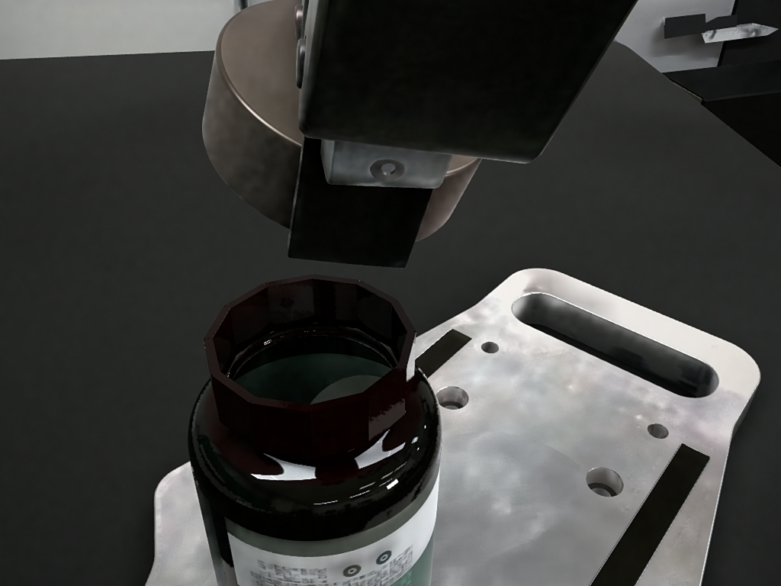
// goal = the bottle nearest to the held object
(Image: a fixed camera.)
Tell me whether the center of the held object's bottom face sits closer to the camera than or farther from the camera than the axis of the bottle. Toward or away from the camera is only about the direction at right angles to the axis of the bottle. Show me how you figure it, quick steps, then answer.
Leading end at (335, 151), bottle at (310, 334)
Gap along the axis ≈ 41.1 mm
Pushed straight on, it lands at (341, 308)
Its miss has a component of 24.8 px farther from the camera
Scale that way ≈ 2.67 px/mm
Offset = 24.8 / 2.67 = 9.3 mm
Answer: Farther
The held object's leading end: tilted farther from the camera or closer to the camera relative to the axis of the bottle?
Farther
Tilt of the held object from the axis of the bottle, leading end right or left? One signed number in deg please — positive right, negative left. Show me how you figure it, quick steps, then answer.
Leading end at (335, 151)
10 mm back along its center line: (349, 113)
If it were straight, that would be at (334, 105)
The difference has a component of 15.0 px right
At about 5.05 px/mm, that's 15.0 / 5.05 = 3.0 mm
Its top leans asin(3.0 / 10) = 17° that way, so its leading end points left
Answer: -17
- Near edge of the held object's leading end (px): (333, 244)
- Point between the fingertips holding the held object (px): (342, 156)
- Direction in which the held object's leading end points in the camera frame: [-0.33, 0.63, 0.70]
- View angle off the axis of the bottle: 50 degrees
